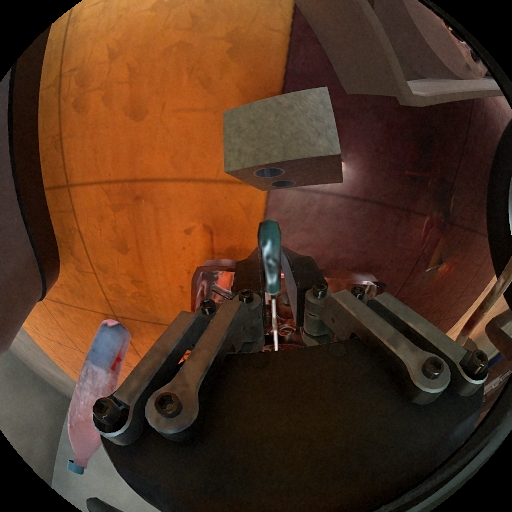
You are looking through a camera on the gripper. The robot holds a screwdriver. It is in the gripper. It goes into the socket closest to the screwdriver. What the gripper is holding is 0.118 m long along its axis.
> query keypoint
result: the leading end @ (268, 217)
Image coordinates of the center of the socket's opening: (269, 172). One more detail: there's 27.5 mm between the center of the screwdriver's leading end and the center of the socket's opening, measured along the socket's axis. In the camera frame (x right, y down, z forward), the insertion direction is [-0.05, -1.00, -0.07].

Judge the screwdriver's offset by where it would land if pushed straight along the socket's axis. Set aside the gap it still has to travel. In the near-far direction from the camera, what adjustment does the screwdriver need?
Move it nearer the camera.
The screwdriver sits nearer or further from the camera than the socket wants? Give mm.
Further, 3.7 mm.
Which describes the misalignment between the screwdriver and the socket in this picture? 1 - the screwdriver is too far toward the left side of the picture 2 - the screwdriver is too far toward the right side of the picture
1
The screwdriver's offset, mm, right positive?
-2.1 mm
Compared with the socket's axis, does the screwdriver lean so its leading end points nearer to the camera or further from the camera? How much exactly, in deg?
nearer, 5 degrees
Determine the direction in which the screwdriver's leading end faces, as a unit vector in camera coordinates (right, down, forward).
[-0.07, -0.99, -0.15]
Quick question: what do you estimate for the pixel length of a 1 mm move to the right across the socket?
1.6
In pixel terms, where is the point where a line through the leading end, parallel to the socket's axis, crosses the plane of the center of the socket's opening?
(265, 174)
